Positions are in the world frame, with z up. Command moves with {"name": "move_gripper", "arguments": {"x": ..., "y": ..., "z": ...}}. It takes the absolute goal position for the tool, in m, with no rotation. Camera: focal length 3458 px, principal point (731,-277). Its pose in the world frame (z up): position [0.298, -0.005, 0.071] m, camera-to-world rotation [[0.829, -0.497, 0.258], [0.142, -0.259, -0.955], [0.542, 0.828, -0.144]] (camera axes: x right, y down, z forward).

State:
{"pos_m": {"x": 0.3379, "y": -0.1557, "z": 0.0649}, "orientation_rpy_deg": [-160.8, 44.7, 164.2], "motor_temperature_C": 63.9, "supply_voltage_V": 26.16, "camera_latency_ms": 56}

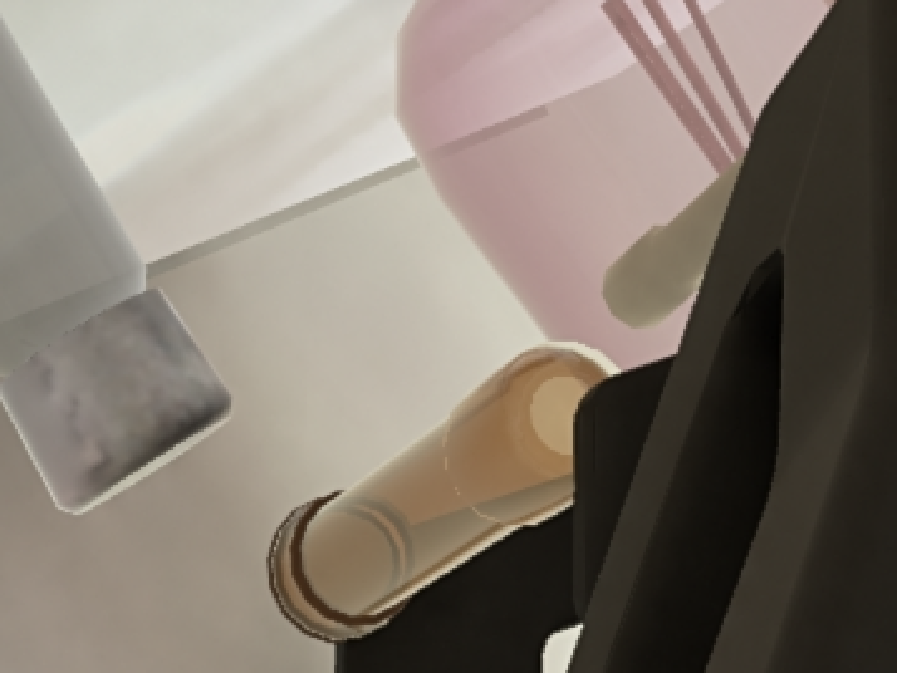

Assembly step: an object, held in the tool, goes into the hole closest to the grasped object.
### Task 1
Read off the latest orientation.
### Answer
[-160.8, 44.7, 164.2]
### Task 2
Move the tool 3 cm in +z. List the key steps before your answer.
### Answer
Now at {"x": 0.3379, "y": -0.1557, "z": 0.0649}
Move by {"x": 0.0000, "y": 0.0000, "z": 0.0300}
x: 0.3379 + 0.0000 = 0.3379
y: -0.1557 + 0.0000 = -0.1557
z: 0.0649 + 0.0300 = 0.0949
Final answer: {"name": "move_gripper", "arguments": {"x": 0.3379, "y": -0.1557, "z": 0.0949}}
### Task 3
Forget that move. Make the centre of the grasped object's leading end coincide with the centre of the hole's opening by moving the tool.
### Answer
{"name": "move_gripper", "arguments": {"x": 0.3342, "y": -0.1803, "z": 0.0682}}
